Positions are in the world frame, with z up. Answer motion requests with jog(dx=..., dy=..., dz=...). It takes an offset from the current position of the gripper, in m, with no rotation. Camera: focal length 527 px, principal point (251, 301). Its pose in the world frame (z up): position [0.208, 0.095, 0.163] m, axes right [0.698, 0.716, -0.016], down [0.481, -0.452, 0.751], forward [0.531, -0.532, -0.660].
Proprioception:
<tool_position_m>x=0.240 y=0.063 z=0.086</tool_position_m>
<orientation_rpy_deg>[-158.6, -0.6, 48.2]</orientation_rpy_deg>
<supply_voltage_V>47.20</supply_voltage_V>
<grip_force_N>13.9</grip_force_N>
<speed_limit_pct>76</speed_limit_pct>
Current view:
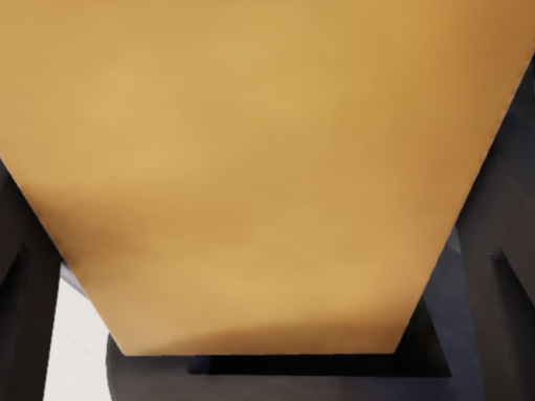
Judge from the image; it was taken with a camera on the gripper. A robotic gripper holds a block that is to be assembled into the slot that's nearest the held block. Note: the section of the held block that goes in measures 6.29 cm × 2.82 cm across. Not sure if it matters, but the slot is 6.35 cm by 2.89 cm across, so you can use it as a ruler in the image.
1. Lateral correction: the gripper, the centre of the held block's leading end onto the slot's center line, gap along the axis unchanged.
jog(dx=0.010, dy=0.011, dz=0.000)
